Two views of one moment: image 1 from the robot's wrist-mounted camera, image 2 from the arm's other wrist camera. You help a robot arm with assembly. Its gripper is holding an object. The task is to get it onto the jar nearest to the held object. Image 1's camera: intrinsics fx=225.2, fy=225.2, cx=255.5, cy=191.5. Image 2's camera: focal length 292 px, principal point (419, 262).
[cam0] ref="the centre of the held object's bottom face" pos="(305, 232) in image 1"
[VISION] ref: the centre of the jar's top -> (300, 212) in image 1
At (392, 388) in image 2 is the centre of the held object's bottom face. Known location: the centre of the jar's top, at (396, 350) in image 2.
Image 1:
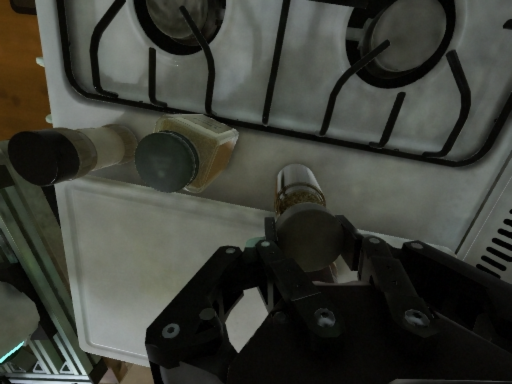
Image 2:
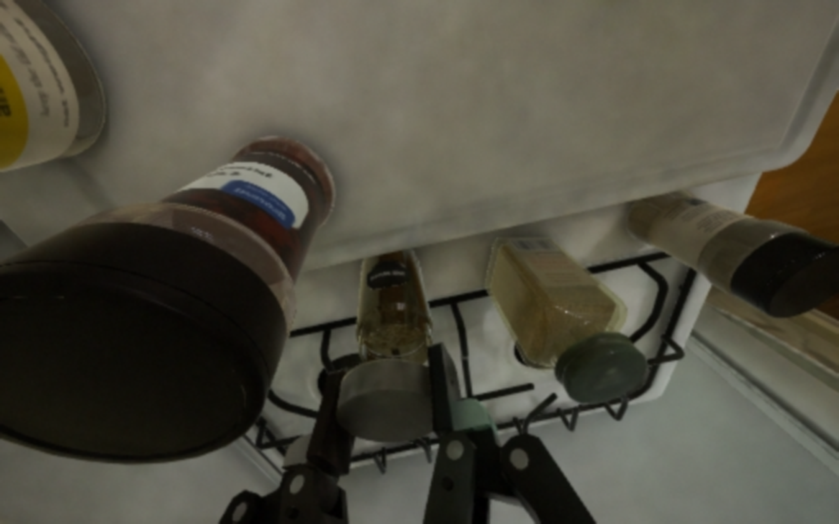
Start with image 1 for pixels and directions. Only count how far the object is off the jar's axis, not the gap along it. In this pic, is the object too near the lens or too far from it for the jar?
Too far
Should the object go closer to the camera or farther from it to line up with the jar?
Closer
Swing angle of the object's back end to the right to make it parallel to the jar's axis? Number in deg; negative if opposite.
-7
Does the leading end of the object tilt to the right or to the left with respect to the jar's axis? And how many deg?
left, 7 degrees
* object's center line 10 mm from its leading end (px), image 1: (308, 239)
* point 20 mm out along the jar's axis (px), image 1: (302, 224)
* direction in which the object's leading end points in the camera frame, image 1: [0.01, -0.28, 0.96]
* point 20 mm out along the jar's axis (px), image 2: (398, 383)
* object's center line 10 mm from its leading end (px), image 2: (391, 410)
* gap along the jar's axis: 24.8 mm
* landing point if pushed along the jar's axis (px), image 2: (390, 346)
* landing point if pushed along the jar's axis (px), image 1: (302, 217)
